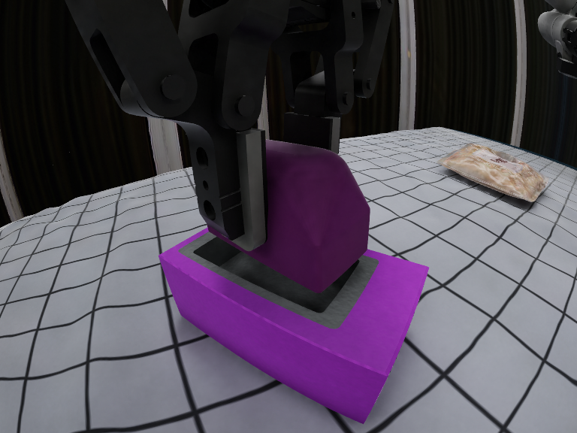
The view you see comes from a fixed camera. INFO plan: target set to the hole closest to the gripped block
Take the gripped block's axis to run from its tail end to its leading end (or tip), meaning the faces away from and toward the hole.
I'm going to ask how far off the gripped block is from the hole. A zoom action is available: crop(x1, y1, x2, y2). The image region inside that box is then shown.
crop(170, 50, 460, 340)
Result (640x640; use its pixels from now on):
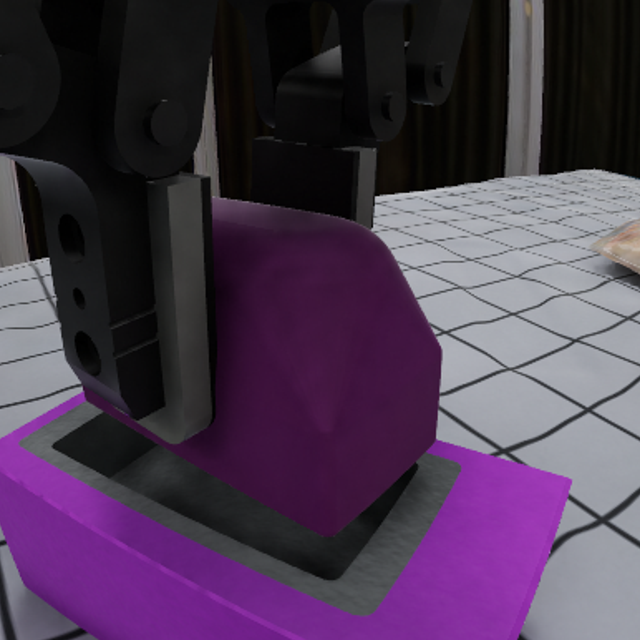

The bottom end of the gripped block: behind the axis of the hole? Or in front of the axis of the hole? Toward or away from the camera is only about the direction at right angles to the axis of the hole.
Behind

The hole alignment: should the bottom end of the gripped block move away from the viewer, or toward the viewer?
Toward

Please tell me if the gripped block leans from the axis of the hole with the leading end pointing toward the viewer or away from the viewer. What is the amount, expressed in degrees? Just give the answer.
Toward, 1.0°

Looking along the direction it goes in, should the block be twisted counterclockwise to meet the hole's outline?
Yes.

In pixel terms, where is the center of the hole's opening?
x=224, y=457

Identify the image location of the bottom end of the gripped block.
x=245, y=420

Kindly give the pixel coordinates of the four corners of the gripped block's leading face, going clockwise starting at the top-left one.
x=81, y=400, x=196, y=348, x=441, y=441, x=329, y=542

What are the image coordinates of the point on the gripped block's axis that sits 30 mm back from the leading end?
x=233, y=257

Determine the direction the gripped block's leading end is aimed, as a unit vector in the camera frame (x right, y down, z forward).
[0.05, 0.90, 0.44]

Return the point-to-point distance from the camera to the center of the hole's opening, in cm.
11.0 cm

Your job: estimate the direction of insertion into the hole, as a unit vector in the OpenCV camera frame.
[0.04, 0.89, 0.45]

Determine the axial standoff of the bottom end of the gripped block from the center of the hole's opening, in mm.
6.8 mm

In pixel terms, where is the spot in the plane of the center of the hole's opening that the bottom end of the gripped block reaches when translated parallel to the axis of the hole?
x=247, y=451
